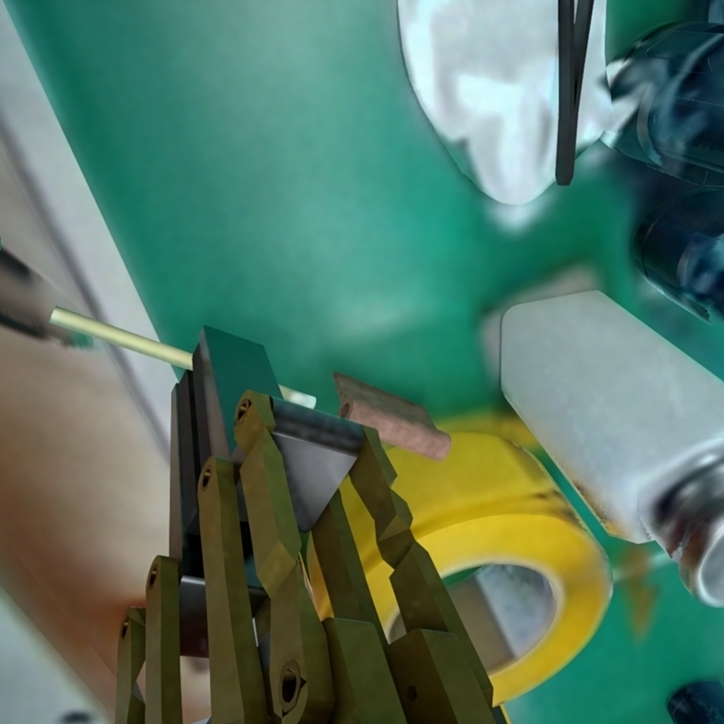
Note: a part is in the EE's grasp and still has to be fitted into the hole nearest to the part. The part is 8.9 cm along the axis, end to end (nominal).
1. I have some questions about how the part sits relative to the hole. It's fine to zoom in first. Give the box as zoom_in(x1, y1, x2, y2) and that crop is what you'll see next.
zoom_in(260, 360, 360, 460)
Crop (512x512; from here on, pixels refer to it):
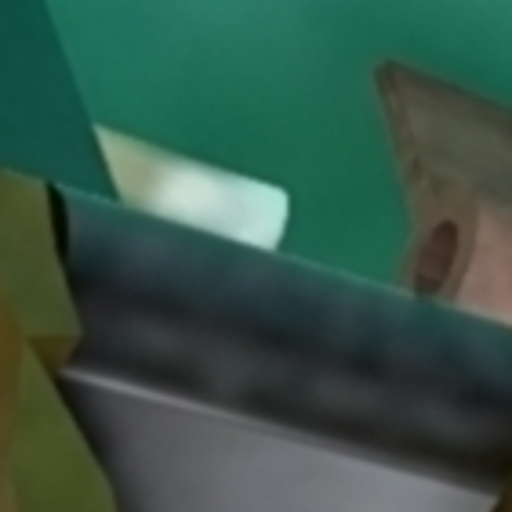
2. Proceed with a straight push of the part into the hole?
Not yet. Shift the part 1.9 mm toward the top of the picture and 2.7 mm to the far side. Then guide it straight in.
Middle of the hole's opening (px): [436, 259]
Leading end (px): [269, 226]
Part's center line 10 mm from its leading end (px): [140, 182]
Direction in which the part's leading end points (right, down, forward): [0.85, 0.33, 0.41]
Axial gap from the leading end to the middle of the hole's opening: 14.1 mm
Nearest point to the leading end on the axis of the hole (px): [266, 196]
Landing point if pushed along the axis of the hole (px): [441, 289]
